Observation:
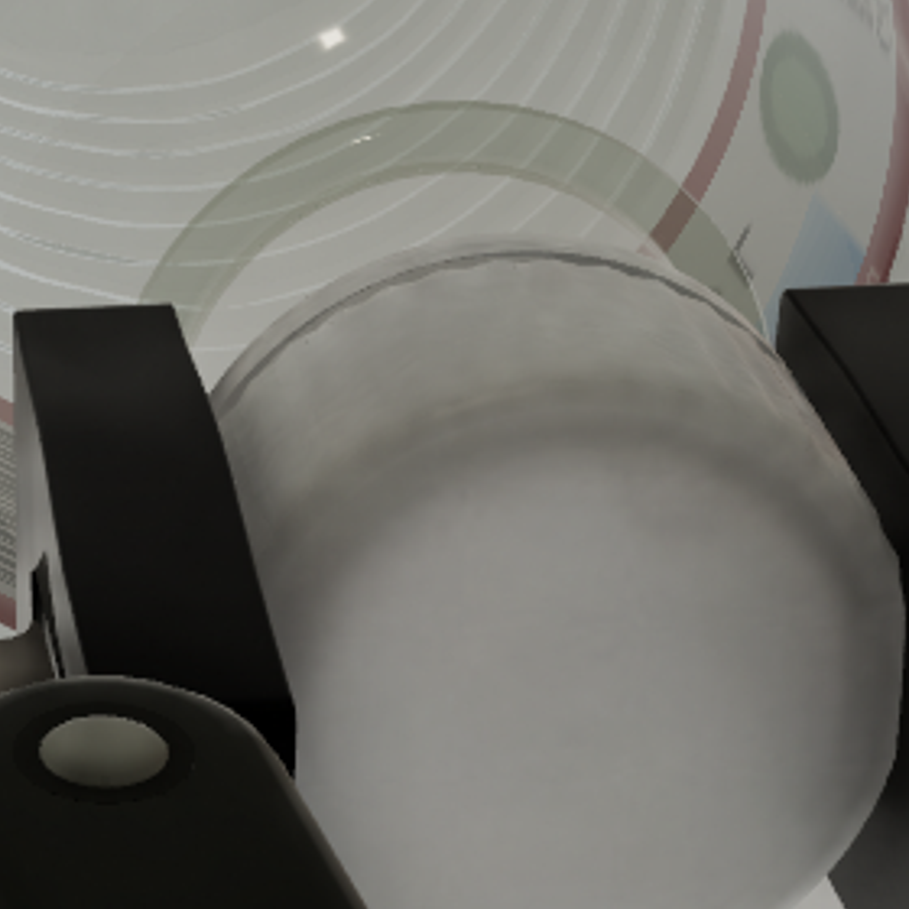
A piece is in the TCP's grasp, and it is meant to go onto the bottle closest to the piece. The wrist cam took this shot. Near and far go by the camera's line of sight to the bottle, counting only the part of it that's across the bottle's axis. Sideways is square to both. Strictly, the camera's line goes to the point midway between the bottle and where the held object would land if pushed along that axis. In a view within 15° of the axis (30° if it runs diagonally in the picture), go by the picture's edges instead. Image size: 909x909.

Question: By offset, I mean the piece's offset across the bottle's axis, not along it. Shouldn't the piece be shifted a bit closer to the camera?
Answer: Yes
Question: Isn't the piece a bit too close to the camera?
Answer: No
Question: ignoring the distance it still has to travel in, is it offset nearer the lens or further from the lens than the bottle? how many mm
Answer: further from the lens, 2 mm
